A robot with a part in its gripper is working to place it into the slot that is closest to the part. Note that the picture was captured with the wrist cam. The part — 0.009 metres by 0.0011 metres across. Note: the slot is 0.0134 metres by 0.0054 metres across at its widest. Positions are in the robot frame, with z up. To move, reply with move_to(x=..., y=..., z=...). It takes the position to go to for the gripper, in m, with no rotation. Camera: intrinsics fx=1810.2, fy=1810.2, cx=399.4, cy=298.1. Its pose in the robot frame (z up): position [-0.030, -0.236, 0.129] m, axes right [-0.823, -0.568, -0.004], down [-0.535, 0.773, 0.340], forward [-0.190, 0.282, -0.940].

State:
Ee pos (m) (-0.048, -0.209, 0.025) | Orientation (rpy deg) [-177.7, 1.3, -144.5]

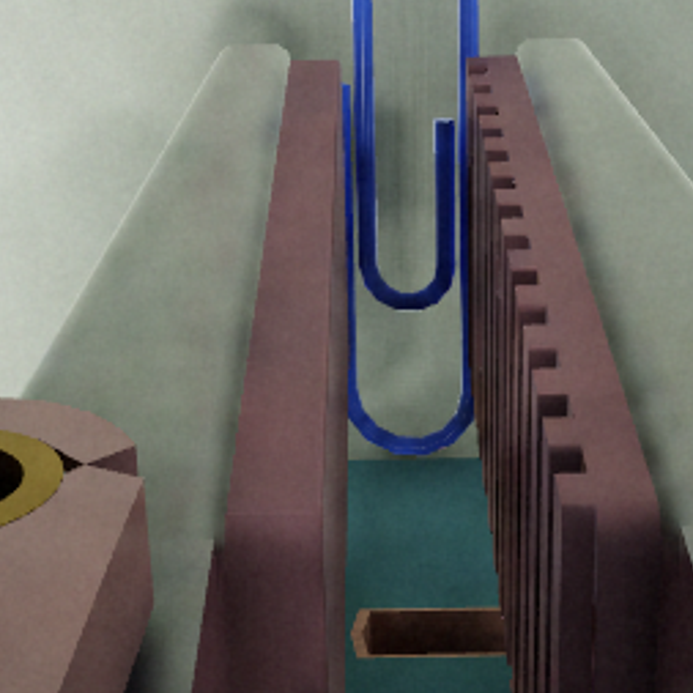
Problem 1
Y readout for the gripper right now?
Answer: -0.209 m
